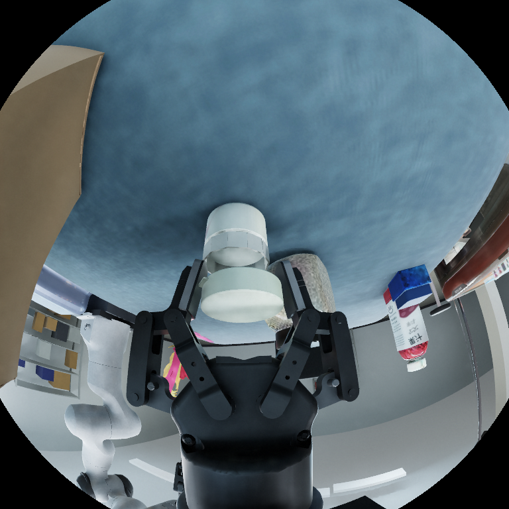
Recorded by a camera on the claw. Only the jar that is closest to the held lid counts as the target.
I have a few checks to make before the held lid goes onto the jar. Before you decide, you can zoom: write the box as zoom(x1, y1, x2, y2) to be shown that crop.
zoom(160, 200, 290, 330)
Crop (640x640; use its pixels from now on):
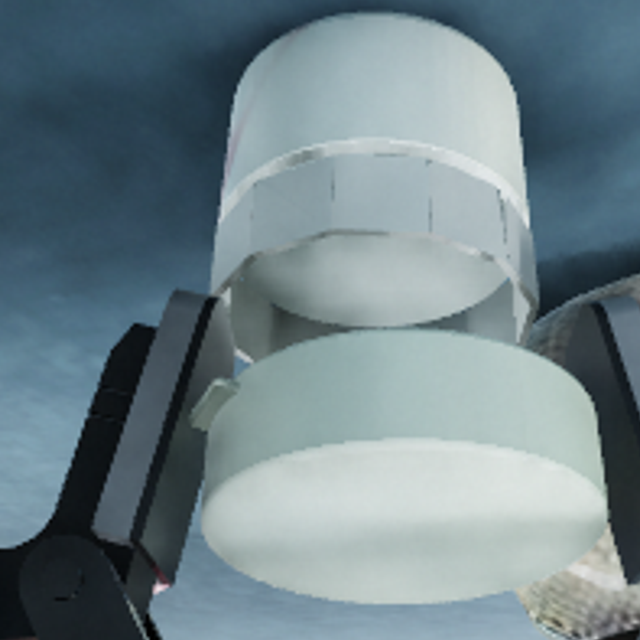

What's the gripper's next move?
Swing the held lid's back end 5° away from the viewer, pivoting on its leading end. Shift the held lid 4.1 mm to the left and 7.8 mm away from the viewer. Then guide it straight on.
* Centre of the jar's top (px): (373, 324)
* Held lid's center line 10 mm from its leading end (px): (403, 500)
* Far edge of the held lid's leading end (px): (401, 513)
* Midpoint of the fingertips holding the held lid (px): (402, 317)
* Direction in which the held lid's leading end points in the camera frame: [-0.05, -0.79, 0.61]
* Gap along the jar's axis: 22.2 mm
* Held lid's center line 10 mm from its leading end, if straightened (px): (404, 502)
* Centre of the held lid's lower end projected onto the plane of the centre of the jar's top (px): (400, 298)
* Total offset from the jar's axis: 8.8 mm
